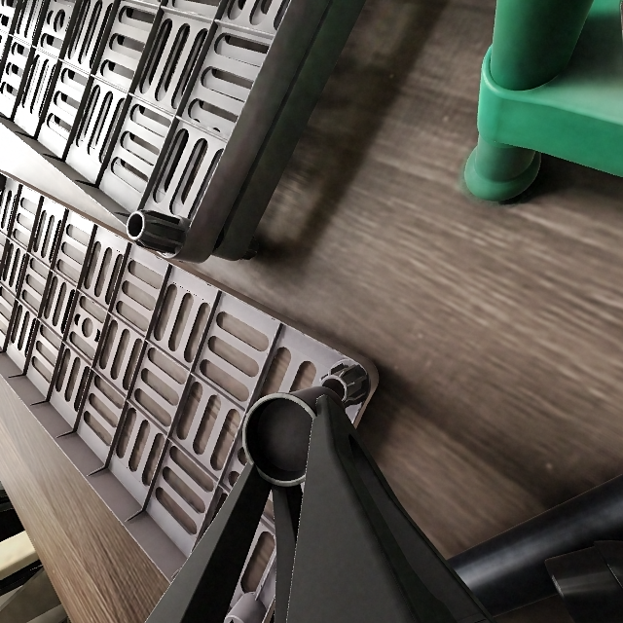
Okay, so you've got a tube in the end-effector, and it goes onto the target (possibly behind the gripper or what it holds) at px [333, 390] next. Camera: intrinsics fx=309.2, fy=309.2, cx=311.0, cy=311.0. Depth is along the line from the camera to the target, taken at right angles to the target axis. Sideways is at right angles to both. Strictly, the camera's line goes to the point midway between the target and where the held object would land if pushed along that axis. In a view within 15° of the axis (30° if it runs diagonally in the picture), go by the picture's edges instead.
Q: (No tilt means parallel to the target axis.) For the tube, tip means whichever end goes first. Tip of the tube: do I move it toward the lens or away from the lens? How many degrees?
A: Toward the lens, 8°
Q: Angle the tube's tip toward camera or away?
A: toward
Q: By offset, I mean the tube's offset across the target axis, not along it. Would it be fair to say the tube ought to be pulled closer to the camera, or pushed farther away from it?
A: pulled
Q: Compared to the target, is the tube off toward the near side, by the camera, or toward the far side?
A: Toward the far side, 5 mm.
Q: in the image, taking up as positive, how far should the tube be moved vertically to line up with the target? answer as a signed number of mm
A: +5 mm
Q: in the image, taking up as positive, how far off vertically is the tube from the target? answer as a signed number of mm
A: -5 mm
